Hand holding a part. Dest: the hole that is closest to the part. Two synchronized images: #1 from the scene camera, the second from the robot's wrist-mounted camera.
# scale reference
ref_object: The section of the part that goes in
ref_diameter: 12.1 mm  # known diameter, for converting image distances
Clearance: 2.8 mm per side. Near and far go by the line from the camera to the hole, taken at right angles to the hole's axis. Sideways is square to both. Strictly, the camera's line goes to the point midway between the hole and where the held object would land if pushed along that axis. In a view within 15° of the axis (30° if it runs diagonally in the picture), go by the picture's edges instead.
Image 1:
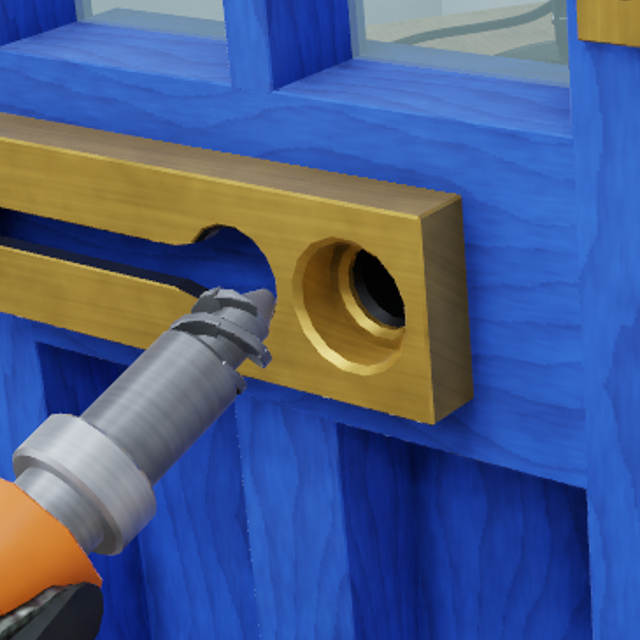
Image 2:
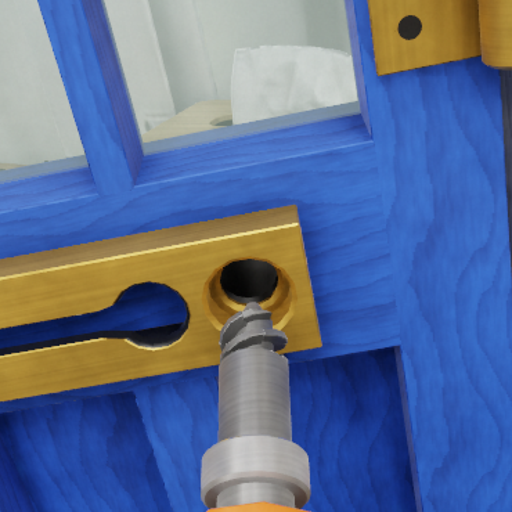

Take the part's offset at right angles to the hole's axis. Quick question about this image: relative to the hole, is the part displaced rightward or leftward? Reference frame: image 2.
It's displaced rightward.

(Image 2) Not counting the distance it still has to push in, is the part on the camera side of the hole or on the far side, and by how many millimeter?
On the camera side, 9 mm.

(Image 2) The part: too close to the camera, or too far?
Too close

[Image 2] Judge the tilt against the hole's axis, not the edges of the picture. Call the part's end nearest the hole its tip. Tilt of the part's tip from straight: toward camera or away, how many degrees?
Toward, 22°
